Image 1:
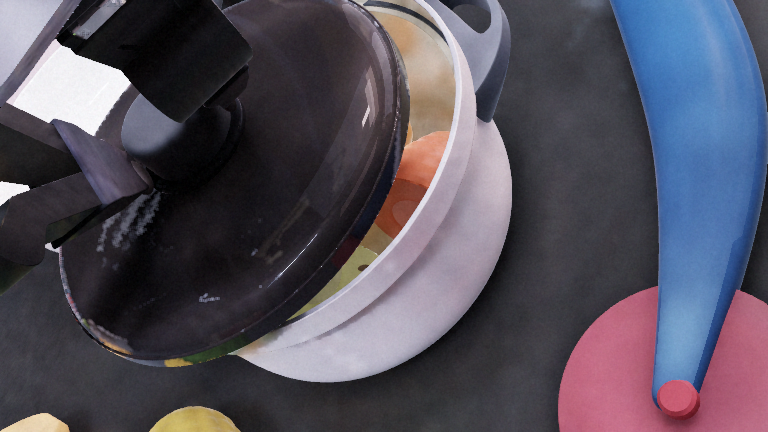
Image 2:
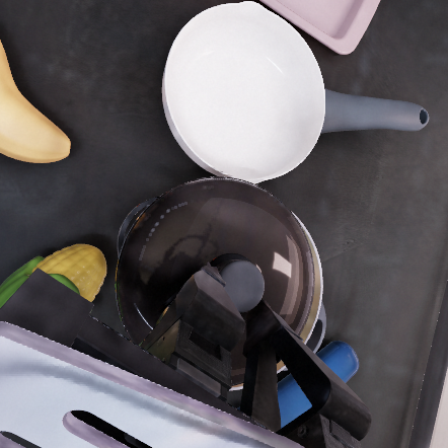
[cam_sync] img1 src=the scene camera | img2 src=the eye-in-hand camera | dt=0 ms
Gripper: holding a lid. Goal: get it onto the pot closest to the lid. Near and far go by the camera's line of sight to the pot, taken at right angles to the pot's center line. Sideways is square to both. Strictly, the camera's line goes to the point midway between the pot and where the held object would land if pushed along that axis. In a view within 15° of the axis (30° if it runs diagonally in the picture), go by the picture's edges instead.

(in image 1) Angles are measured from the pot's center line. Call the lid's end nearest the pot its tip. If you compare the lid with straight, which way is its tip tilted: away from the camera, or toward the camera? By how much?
Toward the camera, 1.6 degrees
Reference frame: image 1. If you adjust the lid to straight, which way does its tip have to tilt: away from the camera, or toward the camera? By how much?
Away from the camera, 1.6 degrees
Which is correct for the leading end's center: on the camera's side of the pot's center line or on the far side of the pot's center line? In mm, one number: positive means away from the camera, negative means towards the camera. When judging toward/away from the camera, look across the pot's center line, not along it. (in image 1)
+1
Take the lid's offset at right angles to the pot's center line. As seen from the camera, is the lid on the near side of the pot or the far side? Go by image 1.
far
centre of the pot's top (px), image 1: (270, 144)
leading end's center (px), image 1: (230, 170)
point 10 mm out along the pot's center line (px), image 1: (249, 125)
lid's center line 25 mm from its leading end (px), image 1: (169, 121)
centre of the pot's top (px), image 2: (237, 289)
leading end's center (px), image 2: (221, 280)
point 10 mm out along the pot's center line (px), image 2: (244, 292)
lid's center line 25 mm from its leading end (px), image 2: (237, 284)
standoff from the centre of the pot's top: 4 mm
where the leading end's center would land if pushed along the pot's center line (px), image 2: (218, 280)
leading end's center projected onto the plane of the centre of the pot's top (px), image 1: (238, 177)
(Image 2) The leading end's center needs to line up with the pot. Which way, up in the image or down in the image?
down
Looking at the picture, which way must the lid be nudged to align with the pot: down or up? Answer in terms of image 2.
Down
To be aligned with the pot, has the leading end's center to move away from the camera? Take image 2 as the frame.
yes
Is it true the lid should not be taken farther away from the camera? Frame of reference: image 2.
No
